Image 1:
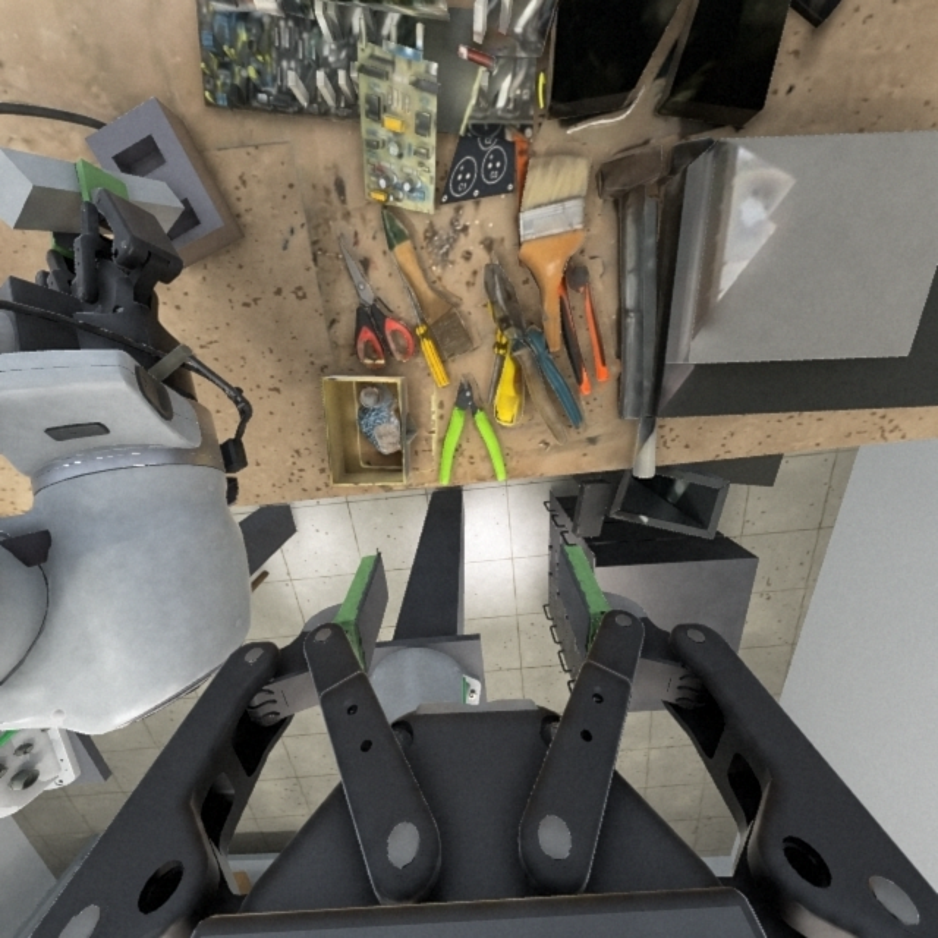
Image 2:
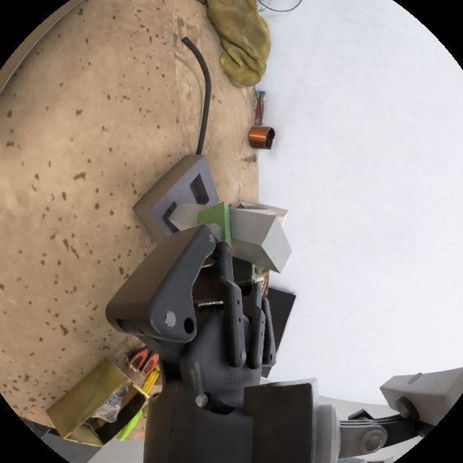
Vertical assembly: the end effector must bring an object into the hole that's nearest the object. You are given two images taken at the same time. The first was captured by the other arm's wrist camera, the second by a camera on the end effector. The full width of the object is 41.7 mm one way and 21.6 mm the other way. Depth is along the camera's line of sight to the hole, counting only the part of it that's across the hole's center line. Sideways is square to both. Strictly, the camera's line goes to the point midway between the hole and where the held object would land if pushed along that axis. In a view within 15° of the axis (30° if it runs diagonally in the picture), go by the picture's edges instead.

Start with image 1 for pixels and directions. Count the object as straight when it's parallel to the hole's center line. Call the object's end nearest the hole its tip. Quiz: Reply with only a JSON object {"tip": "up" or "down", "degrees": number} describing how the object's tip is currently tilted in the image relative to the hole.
{"tip": "up", "degrees": 17}
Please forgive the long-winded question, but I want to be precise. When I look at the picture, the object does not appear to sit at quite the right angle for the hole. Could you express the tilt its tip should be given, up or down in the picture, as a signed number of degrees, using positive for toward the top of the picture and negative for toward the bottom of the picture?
-17°
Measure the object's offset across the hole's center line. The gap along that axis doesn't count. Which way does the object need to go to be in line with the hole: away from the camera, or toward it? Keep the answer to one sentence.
It needs to go toward the camera.
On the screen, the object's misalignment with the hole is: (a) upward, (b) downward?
(a) upward
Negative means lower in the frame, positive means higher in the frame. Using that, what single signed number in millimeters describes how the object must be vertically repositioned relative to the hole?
-3.1 mm
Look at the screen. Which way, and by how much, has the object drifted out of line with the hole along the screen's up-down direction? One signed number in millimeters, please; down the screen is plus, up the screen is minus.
-3.1 mm
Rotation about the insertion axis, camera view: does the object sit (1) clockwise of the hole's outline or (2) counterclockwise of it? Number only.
2
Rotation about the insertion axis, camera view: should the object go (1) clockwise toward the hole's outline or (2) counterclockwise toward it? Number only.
1
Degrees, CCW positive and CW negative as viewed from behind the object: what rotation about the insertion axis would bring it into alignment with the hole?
-8°
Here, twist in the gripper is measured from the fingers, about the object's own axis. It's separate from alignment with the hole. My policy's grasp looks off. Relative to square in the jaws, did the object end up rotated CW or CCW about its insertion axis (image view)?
CCW
